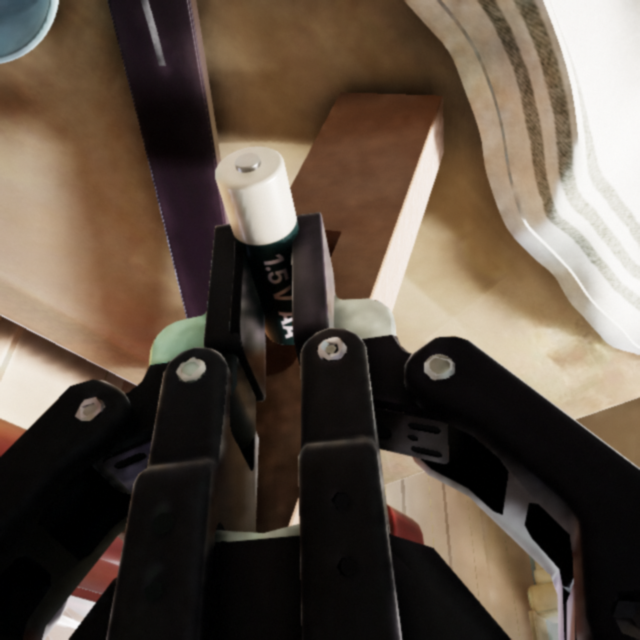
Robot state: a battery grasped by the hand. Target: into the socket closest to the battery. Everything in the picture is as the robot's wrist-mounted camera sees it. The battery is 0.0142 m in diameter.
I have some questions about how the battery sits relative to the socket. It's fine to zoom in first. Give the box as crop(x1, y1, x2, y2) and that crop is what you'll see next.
crop(70, 170, 380, 480)
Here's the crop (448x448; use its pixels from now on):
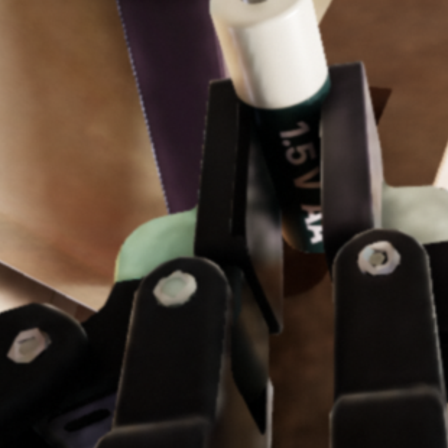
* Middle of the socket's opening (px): (288, 261)
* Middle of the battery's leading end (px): (321, 226)
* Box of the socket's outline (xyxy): [245, 227, 331, 297]
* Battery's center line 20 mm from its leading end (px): (299, 145)
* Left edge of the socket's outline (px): (246, 274)
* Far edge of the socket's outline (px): (279, 229)
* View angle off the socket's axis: 40°
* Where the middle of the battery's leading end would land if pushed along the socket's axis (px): (324, 236)
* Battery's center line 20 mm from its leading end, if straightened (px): (299, 148)
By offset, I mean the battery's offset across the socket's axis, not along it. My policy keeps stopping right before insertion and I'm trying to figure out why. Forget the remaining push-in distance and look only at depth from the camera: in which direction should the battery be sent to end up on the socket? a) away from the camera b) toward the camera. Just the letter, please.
b
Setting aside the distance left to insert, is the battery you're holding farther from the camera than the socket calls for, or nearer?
Farther
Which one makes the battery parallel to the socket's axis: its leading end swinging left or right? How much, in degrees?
Right, 1°
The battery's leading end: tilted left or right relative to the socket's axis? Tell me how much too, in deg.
Left, 1°
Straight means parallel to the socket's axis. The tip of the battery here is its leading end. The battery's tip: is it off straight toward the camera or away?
Toward, by 2°.
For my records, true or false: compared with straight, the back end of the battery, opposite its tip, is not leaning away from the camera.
False
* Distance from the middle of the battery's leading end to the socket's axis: 8.0 mm
